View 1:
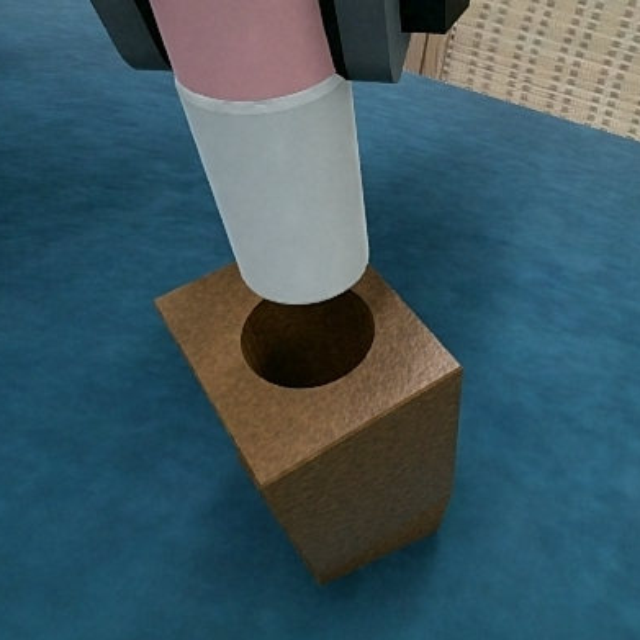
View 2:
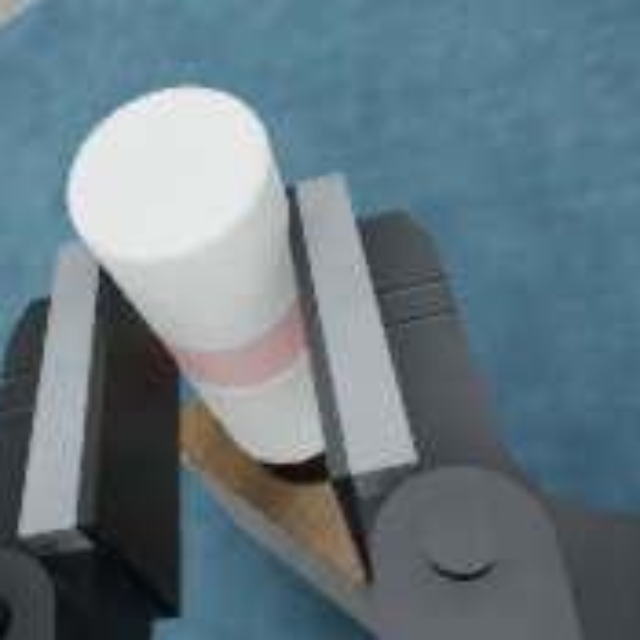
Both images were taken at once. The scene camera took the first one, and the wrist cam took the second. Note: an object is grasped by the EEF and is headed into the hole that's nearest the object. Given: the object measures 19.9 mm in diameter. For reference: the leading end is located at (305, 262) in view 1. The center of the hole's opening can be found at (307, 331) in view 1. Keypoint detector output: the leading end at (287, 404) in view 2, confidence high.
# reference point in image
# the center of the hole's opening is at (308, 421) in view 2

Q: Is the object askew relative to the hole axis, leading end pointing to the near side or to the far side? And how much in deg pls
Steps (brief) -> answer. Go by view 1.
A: If it were straight, the object would be seen about 46° from end-on
It's seen about 50° from end-on
Its rear end leans 50 - 46 = 4° to the far side, so its leading end points to the near side
=> 4° to the near side
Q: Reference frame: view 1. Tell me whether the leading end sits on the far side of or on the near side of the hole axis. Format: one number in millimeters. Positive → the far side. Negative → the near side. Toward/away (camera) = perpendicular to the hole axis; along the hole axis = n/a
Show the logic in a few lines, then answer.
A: View 1: leading end at (305, 262), hole at (307, 331)
View 2: leading end at (287, 404), hole at (308, 421)
Let g be the gap along the axis, d the offset away from view 1's camera, and s the offset to the right in view 1
s ≈ 2.7 mm
In view 1 it looks 10.4 mm out along the axis: 0.64 g + 0.77 d - 0.02 s = 10.4
In view 2 it looks 3.7 mm out along the axis: 0.45 g - 0.87 d - 0.2 s = 3.7
Solving: g = 13.7 mm, d = 2.2 mm
=> 2.2
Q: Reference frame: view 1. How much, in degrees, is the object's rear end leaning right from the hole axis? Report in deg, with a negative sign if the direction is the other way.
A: 2
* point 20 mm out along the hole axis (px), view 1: (282, 246)
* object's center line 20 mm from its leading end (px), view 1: (279, 141)
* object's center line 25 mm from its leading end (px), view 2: (251, 335)
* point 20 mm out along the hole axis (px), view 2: (285, 367)
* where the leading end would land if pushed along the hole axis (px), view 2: (303, 439)
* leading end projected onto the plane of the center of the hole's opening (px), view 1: (320, 318)
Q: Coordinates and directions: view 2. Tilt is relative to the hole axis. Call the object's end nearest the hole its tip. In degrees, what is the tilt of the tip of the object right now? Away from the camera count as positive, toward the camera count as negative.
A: +5°
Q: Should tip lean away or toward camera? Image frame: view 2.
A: toward
